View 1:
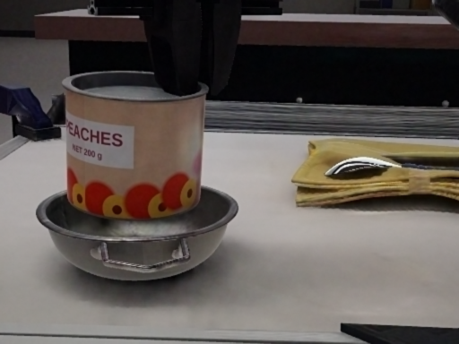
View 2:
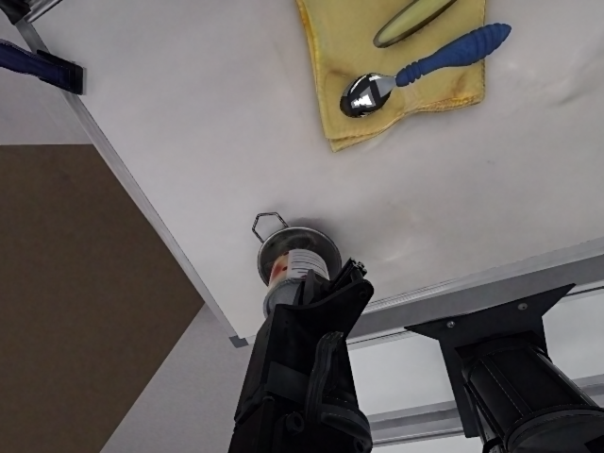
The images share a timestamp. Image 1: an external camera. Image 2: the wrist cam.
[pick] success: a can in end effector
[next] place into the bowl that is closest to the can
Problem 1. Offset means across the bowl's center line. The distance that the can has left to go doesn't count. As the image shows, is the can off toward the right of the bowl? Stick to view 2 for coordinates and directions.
Yes

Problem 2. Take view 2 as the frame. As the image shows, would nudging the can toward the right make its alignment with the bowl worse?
Yes

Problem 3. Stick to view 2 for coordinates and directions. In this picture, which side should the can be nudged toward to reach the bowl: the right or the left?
It should be nudged toward the left.

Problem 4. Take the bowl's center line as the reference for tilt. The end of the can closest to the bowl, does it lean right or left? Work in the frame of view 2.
It leans left.

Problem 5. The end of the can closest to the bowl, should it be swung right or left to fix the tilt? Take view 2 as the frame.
It should be swung right.

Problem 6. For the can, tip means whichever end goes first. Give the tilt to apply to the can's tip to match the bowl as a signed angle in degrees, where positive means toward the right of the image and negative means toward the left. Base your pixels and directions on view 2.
+4°

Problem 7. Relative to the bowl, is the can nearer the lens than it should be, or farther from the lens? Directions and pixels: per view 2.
Farther
